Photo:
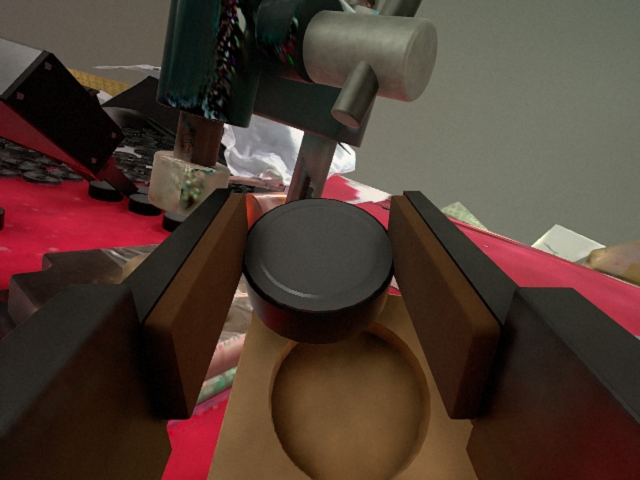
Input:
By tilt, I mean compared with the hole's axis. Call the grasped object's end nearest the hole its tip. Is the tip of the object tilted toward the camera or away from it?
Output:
toward
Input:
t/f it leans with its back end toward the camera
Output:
false
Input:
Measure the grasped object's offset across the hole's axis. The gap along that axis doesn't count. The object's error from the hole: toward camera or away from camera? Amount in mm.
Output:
Away from camera, 21.3 mm.
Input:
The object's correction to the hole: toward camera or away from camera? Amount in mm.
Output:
Toward camera, 21.3 mm.
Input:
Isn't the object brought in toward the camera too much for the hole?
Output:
No
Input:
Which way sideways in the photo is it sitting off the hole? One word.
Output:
left
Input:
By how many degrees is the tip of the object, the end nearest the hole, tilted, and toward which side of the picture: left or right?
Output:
2° to the right
